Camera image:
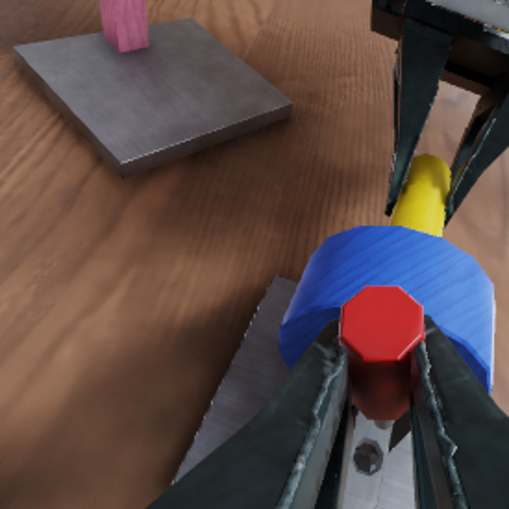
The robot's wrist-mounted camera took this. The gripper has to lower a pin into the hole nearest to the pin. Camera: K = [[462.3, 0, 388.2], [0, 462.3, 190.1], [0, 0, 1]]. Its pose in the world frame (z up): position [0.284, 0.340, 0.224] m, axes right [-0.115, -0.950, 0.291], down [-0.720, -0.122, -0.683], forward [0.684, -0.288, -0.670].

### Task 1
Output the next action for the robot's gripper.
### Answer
Swing the pin's tail end 17° to the right, pivoting on its leading end. Shift the pin 0.0017 m to the left and 0.0046 m toward the bottom of the picture. Then guide it straight in.
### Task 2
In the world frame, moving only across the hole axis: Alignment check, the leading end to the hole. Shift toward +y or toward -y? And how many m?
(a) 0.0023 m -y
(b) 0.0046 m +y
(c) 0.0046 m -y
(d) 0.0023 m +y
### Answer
d
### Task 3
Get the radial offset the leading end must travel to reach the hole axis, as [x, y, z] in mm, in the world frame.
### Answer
[-4.4, 2.3, 0.0]
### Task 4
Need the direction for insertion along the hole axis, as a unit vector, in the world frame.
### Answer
[0.00, 0.00, -1.00]
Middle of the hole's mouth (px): [367, 456]
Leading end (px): [384, 425]
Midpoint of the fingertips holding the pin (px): [383, 339]
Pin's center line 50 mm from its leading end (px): [382, 337]
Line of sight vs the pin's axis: 17°
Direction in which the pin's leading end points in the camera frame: [0.00, 0.69, 0.72]
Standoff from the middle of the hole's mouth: 0.0105 m
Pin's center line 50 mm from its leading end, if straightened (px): [458, 336]
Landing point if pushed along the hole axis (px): [373, 438]
